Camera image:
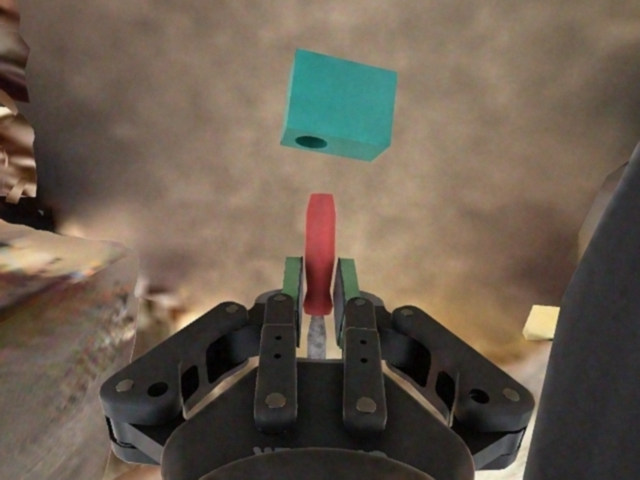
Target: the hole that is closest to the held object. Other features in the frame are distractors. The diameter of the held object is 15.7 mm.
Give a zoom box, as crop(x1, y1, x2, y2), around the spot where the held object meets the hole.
crop(270, 90, 460, 280)
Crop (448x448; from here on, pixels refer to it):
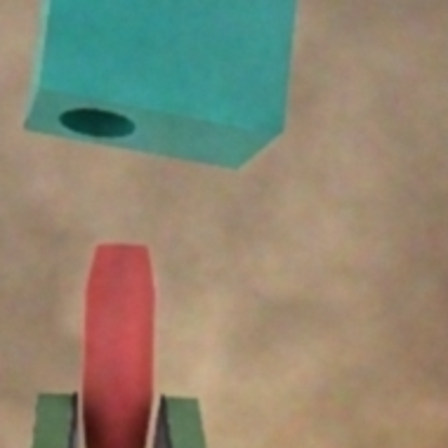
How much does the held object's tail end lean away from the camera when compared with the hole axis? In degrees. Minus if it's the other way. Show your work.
If it were straight, the held object would be seen about 77° from end-on
It's seen about 84° from end-on
Its tail end leans 84 - 77 = 7° farther from the camera, so its leading end points closer to the camera
Answer: 7
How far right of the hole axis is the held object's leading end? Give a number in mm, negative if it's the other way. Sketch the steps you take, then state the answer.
Leading end at (122, 246), hole at (97, 123)
Gap along the axis ≈ 25.0 mm
Pushed straight in, it lands at (134, 138)
Its miss has a component of 39.2 px right
Scale that way ≈ 4.52 px/mm
Offset = 39.2 / 4.52 = 8.7 mm
Answer: 8.7
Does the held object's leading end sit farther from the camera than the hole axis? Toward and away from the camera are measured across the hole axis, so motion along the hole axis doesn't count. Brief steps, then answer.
Leading end at (122, 246), hole at (97, 123)
Gap along the axis ≈ 25.0 mm
Pushed straight in, it lands at (134, 138)
Its miss has a component of 9.6 px farther from the camera
Scale that way ≈ 1.58 px/mm
Offset = 9.6 / 1.58 = 6.1 mm
Answer: yes
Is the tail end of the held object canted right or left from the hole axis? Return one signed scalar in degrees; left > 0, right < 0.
-5
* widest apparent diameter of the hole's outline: 77 px
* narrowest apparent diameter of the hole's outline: 27 px
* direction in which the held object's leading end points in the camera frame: [0.03, -1.00, -0.01]
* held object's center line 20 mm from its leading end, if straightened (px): (111, 335)
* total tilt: 9 degrees
